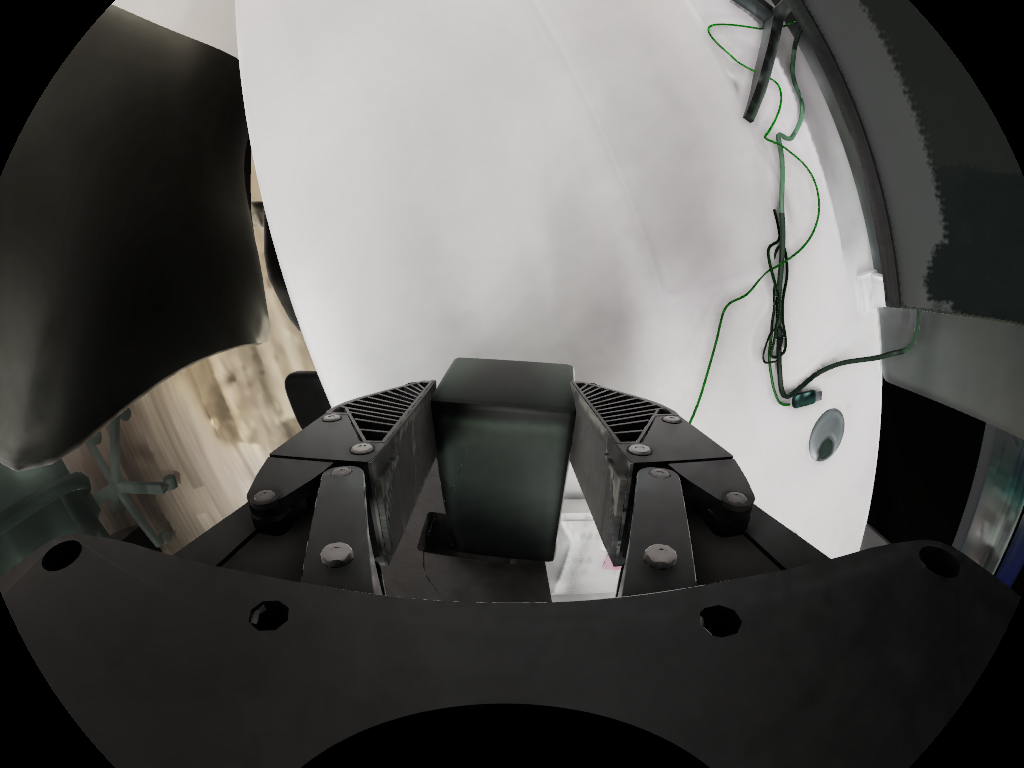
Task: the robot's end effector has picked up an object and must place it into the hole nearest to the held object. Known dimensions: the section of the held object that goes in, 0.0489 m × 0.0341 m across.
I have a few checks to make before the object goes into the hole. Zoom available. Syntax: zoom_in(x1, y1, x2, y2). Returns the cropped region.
zoom_in(260, 310, 640, 690)
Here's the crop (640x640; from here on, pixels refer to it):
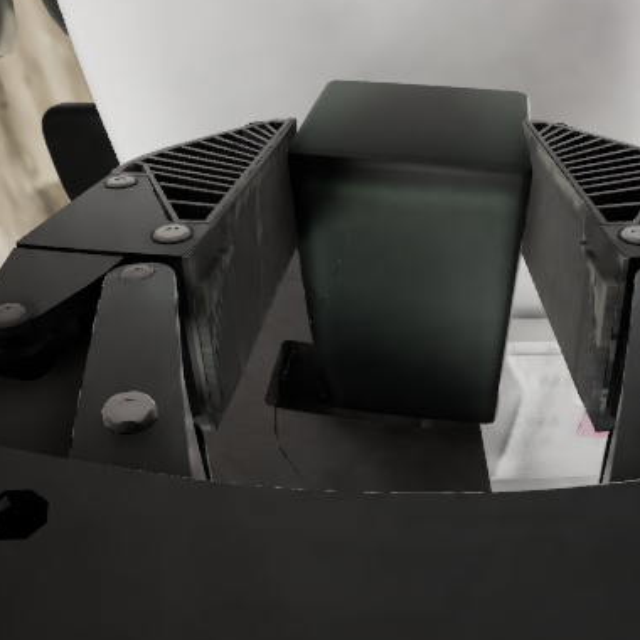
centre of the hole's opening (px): (354,382)
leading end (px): (417,373)
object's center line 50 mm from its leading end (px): (417,250)
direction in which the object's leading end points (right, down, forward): [-0.01, 0.86, 0.52]
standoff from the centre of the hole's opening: 9.4 mm
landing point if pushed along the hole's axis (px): (411,397)
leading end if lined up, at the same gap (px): (358,358)
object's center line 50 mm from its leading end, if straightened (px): (448,221)
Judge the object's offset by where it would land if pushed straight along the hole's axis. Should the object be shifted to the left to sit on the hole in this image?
Yes
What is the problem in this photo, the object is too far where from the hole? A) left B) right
B
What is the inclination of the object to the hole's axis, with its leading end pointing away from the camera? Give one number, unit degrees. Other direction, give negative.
18
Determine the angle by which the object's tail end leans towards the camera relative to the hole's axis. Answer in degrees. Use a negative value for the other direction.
18
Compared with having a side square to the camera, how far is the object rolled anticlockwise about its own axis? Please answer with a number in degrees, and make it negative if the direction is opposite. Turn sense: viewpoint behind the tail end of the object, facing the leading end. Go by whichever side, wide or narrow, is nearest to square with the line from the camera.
-7
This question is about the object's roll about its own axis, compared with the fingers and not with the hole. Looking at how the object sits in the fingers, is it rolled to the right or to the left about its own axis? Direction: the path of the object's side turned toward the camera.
left
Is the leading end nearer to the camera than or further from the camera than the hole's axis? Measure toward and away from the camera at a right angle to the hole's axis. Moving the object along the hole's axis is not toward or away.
nearer
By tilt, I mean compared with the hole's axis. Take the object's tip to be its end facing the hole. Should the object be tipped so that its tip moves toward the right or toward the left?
Its tip should move toward the left.
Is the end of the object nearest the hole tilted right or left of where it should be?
right
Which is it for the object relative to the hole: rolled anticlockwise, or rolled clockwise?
clockwise
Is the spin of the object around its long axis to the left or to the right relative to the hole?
left
